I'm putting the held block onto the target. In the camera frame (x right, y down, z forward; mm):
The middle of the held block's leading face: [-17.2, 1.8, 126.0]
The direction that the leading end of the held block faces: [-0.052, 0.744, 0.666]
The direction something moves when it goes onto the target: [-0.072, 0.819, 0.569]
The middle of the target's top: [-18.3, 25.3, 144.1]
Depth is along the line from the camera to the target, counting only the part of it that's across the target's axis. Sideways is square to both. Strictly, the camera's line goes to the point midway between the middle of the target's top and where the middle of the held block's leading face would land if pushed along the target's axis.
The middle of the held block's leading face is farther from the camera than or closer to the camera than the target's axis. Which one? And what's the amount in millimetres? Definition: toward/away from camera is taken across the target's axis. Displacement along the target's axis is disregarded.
closer, 1 mm
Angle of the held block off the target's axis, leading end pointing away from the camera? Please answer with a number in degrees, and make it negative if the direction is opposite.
7
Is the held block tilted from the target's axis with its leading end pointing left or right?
right
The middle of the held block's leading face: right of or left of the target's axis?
left
